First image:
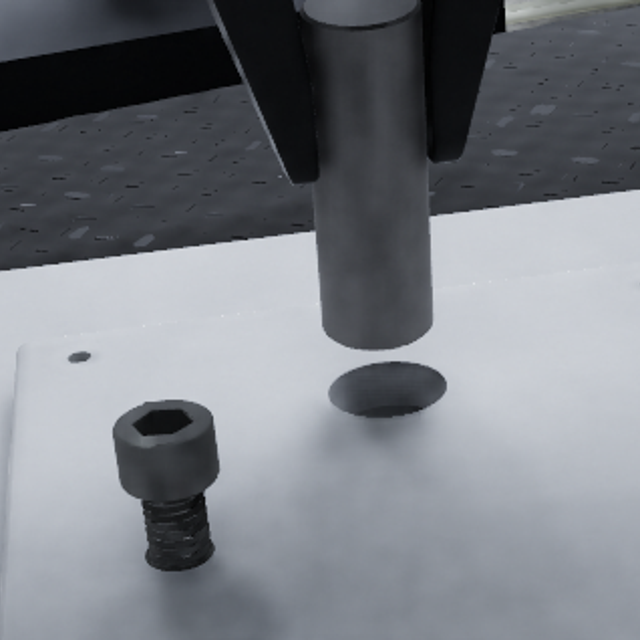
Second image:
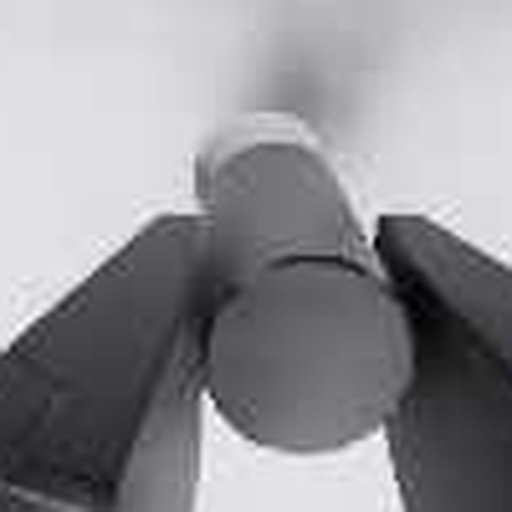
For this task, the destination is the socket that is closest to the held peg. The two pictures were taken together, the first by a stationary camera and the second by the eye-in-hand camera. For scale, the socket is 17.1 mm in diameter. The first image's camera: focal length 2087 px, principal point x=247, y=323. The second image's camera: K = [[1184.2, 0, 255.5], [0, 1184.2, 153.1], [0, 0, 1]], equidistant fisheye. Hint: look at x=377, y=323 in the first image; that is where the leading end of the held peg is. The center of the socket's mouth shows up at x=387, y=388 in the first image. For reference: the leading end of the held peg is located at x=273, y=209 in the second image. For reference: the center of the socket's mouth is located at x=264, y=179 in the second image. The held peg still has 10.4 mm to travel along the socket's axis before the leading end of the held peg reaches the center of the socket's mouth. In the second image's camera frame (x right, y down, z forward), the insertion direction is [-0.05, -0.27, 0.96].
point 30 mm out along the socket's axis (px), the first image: x=370, y=198
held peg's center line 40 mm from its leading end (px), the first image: x=363, y=67
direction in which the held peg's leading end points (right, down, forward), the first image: [0.08, 0.86, 0.51]
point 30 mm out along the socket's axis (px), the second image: x=282, y=268
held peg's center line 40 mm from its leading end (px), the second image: x=300, y=321
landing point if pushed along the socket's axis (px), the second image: x=267, y=183
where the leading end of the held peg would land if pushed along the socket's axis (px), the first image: x=383, y=387
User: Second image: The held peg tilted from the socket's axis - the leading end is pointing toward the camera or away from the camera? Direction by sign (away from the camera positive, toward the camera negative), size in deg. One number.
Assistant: 5
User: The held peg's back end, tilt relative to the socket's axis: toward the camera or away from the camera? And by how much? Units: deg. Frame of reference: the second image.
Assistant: toward, 5°
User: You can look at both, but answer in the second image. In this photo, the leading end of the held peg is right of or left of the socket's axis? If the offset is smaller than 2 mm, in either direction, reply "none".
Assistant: none
